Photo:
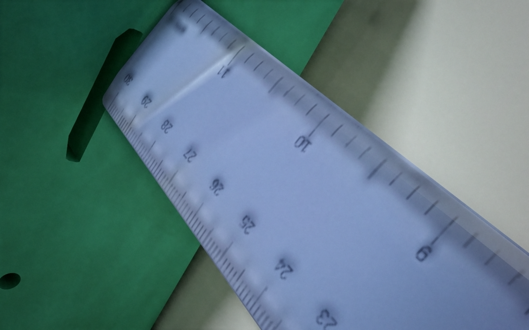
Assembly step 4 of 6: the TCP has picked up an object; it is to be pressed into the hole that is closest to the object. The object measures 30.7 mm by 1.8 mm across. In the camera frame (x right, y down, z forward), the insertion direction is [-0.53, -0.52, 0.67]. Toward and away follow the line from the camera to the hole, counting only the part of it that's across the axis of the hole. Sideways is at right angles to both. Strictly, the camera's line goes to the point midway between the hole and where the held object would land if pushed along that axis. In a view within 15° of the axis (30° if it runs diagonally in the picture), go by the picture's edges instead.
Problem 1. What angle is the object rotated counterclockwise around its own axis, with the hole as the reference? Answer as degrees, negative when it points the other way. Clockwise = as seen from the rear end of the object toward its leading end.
-12.1
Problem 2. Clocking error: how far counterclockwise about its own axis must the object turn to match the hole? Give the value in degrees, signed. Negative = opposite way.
12.1
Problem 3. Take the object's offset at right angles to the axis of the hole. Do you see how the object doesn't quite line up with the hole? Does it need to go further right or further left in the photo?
It needs to go further left.
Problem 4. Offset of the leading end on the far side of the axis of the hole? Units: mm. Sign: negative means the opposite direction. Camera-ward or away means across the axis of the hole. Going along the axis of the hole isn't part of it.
-4.3
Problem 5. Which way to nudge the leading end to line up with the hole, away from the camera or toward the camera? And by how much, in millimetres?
Away, 4.3 mm
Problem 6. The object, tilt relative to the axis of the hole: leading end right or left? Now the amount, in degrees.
Right, 1.1°
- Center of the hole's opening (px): [99, 96]
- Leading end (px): [141, 46]
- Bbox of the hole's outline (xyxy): [65, 28, 142, 162]
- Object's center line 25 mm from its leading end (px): [190, 98]
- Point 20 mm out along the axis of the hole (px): [133, 141]
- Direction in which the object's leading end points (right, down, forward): [-0.51, -0.53, 0.67]
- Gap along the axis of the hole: 2.2 mm
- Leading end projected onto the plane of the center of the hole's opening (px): [137, 42]
